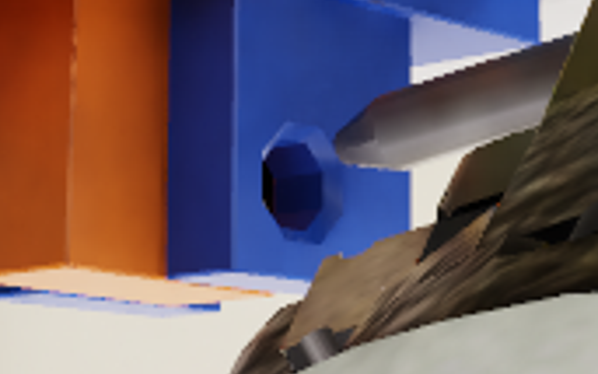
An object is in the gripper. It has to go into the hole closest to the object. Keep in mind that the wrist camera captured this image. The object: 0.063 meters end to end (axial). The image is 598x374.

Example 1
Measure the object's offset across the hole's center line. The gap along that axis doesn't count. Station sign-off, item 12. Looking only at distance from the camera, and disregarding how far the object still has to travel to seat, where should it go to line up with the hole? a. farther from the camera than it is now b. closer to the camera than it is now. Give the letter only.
b
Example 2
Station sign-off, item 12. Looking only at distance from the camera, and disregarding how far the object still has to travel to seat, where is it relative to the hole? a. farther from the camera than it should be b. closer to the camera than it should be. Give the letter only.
a
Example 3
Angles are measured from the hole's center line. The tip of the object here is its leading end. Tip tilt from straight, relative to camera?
14° toward the camera.
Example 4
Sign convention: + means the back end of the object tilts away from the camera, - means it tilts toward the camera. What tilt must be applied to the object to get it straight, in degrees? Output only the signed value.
-14
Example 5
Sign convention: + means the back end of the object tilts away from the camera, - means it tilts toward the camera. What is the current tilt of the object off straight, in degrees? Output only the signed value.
+14
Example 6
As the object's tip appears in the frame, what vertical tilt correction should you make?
Tip tilted up
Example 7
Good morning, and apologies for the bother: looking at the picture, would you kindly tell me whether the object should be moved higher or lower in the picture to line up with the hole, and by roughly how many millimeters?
Lower, by 2.3 mm
